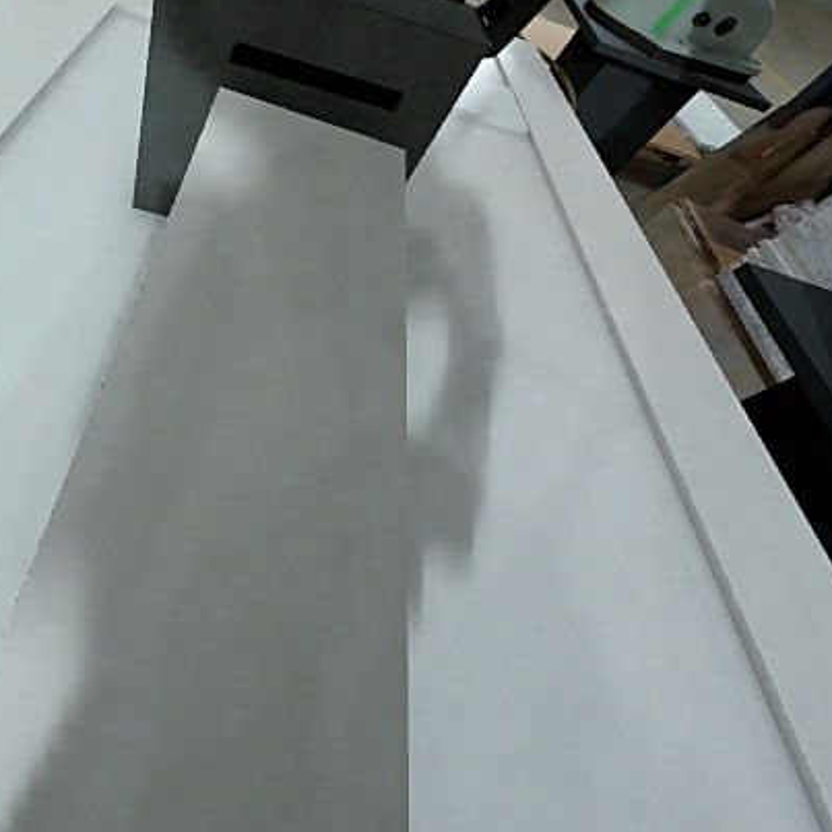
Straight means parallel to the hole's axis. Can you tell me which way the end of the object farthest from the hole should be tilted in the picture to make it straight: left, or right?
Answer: Right

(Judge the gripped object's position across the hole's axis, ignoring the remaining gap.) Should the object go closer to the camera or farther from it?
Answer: Farther

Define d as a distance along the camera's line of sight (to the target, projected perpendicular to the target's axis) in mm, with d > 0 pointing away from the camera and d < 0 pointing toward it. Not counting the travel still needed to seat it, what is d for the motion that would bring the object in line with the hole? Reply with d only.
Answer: 1.5

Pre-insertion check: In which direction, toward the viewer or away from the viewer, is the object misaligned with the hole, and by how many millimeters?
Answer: Toward the viewer, 1.5 mm

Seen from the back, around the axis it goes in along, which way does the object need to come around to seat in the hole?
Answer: Counterclockwise

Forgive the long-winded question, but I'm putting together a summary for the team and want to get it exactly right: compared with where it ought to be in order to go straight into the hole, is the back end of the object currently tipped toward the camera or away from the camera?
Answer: Away

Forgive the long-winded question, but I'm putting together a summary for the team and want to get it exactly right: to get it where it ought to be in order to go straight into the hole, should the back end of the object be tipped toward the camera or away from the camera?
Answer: Toward
